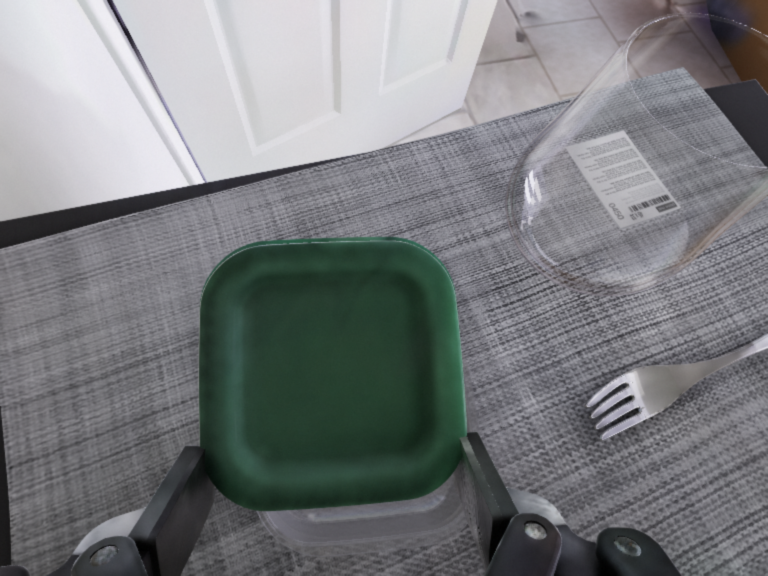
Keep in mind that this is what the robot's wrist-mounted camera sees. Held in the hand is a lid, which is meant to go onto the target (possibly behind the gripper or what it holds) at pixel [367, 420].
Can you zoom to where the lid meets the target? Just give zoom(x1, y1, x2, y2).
zoom(30, 106, 500, 576)
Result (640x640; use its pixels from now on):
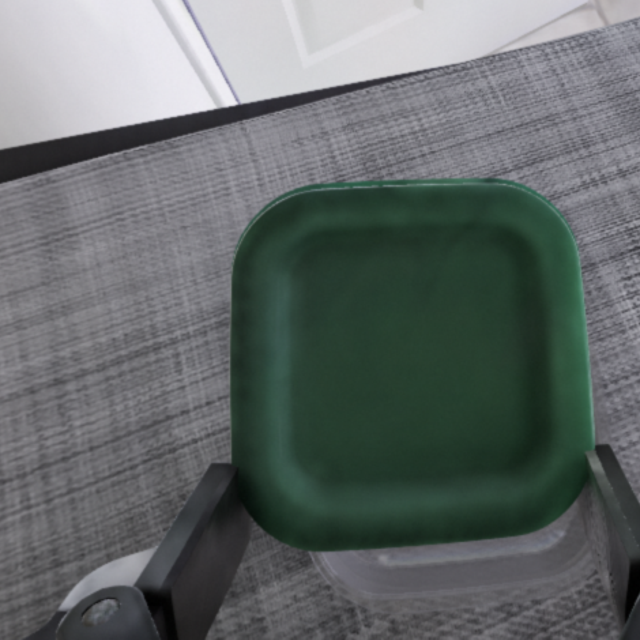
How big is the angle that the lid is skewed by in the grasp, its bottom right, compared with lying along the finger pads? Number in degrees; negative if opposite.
0
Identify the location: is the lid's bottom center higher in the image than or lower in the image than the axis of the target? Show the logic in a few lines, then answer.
Bottom at [413, 351], target at [458, 428]
Gap along the axis ≈ 22.2 mm
Pushed straight on, it lands at [416, 365]
Its miss has a component of 62.1 px up in the image
Scale that way ≈ 3.58 px/mm
Offset = 62.1 / 3.58 = 17.3 mm
=> Higher
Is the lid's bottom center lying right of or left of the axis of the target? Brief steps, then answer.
Bottom at [413, 351], target at [458, 428]
Gap along the axis ≈ 22.2 mm
Pushed straight on, it lands at [416, 365]
Its miss has a component of 44.1 px left
Scale that way ≈ 3.49 px/mm
Offset = 44.1 / 3.49 = 12.6 mm
=> Left
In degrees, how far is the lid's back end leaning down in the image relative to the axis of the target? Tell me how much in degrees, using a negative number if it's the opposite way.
14
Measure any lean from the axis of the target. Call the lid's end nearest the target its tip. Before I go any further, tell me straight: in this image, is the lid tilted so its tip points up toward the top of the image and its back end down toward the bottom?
Yes
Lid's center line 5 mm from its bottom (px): [413, 352]
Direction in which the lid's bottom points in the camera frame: [-0.08, 0.13, 0.99]
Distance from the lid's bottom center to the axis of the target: 21.5 mm
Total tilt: 14°
